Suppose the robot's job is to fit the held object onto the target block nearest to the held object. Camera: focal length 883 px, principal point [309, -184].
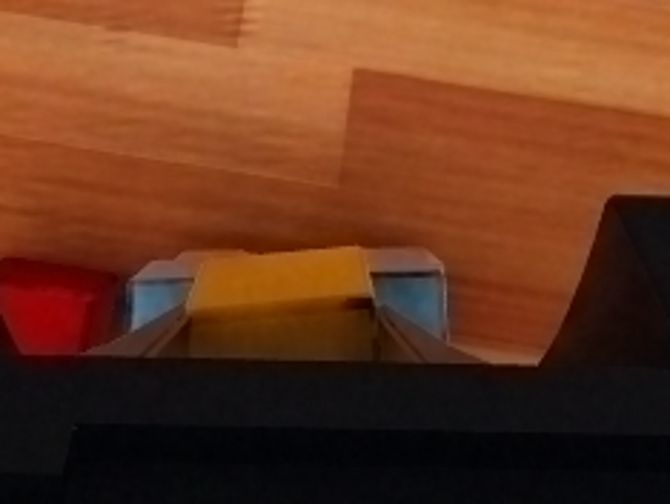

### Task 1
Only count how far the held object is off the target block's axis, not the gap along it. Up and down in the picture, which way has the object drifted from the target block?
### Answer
Up
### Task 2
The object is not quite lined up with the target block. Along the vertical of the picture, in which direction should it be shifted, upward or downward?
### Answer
Downward
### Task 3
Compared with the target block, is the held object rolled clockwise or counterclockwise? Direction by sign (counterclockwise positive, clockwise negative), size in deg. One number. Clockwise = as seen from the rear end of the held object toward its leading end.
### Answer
3
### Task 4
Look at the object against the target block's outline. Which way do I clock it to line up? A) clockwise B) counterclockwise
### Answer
A
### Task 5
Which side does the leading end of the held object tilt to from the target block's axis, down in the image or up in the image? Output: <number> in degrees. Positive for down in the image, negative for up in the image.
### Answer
-8
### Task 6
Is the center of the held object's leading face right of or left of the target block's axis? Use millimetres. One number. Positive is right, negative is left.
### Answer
0
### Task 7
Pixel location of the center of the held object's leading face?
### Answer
[289, 337]
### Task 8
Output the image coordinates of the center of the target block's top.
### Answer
[286, 362]
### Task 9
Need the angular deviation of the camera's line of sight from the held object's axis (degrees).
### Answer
19
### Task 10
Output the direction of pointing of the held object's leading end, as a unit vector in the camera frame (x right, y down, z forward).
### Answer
[0.00, 0.20, 0.98]
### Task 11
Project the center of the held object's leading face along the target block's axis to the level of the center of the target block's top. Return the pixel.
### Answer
[289, 332]
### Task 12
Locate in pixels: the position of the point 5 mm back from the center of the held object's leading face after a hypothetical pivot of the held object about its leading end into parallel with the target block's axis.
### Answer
[289, 343]
